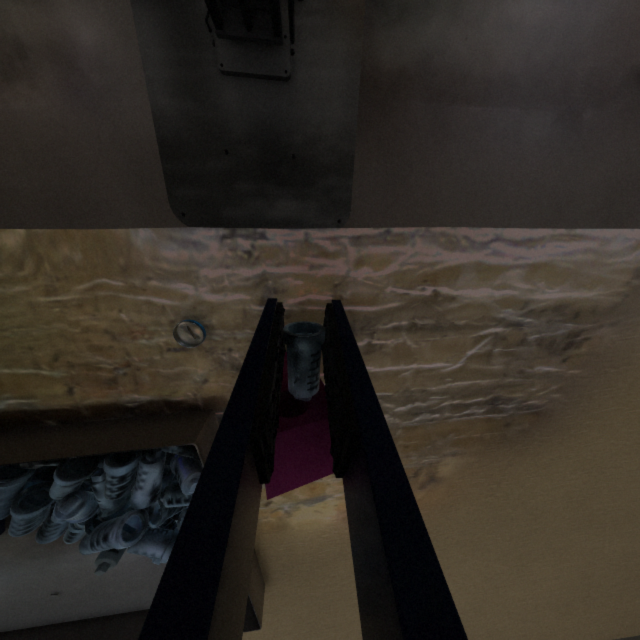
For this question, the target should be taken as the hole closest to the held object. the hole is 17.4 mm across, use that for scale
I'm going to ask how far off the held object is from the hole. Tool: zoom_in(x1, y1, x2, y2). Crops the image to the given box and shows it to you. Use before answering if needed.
zoom_in(240, 310, 400, 470)
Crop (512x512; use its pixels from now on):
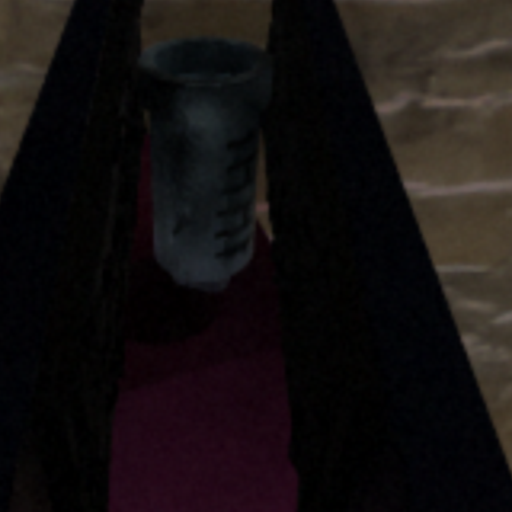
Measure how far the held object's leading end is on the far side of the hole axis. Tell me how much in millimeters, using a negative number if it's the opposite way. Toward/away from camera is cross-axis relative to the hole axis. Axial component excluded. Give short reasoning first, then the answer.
Leading end at [204, 276], hole at [163, 295]
Gap along the axis ≈ 1.5 mm
Pushed straight in, it lands at [204, 284]
Its miss has a component of 8.4 px further from the camera
Scale that way ≈ 4.96 px/mm
Offset = 8.4 / 4.96 = 1.7 mm
Answer: 1.7
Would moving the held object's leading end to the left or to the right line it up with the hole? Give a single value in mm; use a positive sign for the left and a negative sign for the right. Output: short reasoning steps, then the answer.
Leading end at [204, 276], hole at [163, 295]
Gap along the axis ≈ 1.5 mm
Pushed straight in, it lands at [204, 284]
Its miss has a component of 41.2 px to the right
Scale that way ≈ 7.12 px/mm
Offset = 41.2 / 7.12 = 5.8 mm
Answer: 5.8
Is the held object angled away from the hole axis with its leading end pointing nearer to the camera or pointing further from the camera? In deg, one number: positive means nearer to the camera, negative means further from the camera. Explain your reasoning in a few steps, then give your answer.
Leading end at [204, 276]
30 mm back along its center line: [205, 82]
If it were straight, that would be at [202, 83]
The difference has a component of 0.3 px further from the camera
At about 3.19 px/mm, that's 0.3 / 3.19 = 0.1 mm
Its tail end leans asin(0.1 / 30) = 0° that way
Answer: 0
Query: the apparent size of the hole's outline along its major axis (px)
127
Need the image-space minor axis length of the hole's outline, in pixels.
88
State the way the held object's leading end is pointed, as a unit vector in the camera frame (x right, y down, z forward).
[-0.03, 0.94, 0.33]
